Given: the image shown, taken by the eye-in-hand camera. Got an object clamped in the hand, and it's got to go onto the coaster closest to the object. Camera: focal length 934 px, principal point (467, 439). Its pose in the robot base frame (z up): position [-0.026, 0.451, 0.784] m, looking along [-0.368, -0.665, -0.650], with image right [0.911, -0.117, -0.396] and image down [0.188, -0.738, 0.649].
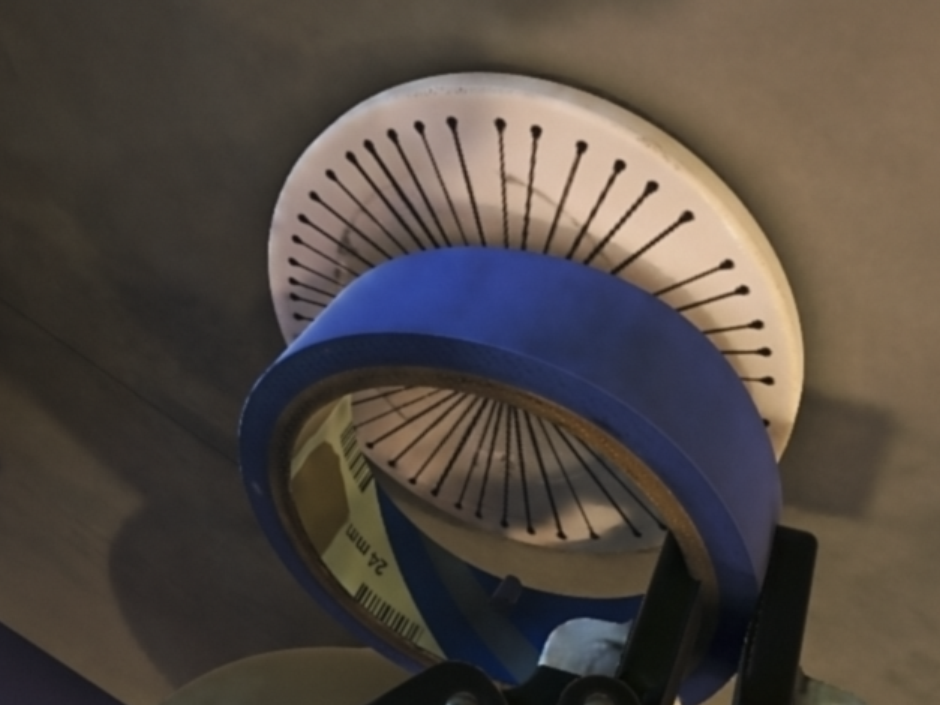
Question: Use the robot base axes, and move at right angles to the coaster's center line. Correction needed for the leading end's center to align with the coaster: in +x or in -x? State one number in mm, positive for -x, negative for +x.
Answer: 6.2
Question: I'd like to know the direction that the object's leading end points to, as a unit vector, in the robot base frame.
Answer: [-0.02, -0.02, -1.00]
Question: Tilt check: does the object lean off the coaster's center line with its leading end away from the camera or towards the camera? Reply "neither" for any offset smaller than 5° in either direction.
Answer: neither
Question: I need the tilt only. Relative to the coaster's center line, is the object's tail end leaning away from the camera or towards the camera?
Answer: Towards
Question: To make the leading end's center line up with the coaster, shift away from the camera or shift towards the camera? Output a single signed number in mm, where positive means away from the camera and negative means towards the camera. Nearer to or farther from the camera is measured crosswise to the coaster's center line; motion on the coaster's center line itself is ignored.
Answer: -11.6
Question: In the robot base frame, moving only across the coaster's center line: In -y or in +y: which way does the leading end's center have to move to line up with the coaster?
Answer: +y
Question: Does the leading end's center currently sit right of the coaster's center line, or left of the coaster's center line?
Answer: Right
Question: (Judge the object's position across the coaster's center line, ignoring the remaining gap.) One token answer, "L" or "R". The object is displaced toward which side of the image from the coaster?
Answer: R
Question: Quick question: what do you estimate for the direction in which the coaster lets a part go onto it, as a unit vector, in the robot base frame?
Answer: [0.00, 0.00, -1.00]
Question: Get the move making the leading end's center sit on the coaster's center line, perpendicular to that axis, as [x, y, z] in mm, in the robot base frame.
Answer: [-6.2, 16.1, 0.0]
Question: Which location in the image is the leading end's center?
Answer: (526, 465)
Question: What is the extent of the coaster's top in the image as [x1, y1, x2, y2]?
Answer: [267, 89, 795, 554]
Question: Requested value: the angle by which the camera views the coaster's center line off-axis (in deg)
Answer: 44°
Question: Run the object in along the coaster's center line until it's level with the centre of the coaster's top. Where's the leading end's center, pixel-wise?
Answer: (543, 432)
